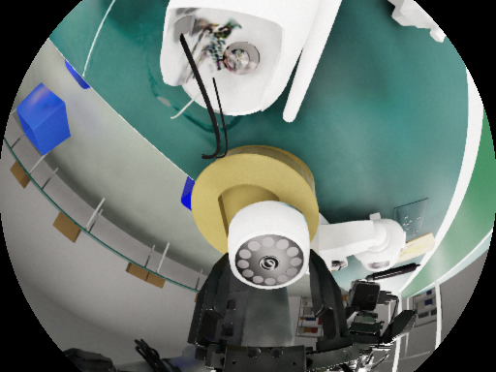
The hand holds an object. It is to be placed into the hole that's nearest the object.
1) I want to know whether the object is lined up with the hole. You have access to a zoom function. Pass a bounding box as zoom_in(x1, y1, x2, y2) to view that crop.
zoom_in(190, 100, 390, 300)
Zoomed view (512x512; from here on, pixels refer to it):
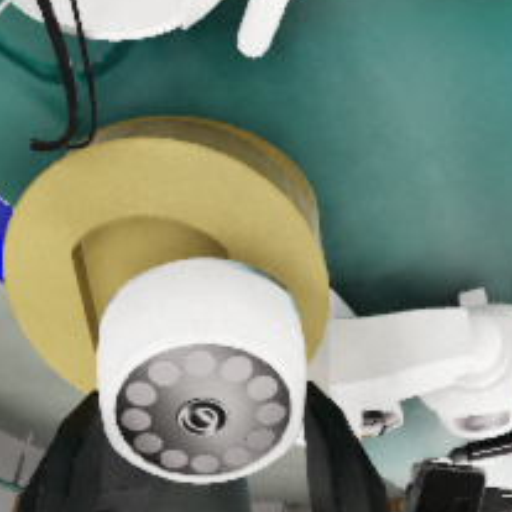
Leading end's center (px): [202, 366]
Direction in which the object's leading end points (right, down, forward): [0.11, -0.25, 0.96]
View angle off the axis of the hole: 37.7°
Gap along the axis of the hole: 27.1 mm
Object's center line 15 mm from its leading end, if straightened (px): [196, 395]
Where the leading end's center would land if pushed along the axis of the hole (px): [212, 321]
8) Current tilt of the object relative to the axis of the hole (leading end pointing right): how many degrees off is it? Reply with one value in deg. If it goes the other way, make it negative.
-5.8
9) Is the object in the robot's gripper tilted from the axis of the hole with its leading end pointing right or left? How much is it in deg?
5.8° left
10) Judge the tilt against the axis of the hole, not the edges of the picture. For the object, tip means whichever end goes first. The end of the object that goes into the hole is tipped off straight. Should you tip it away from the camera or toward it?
toward
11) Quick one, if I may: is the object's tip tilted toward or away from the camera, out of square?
Away
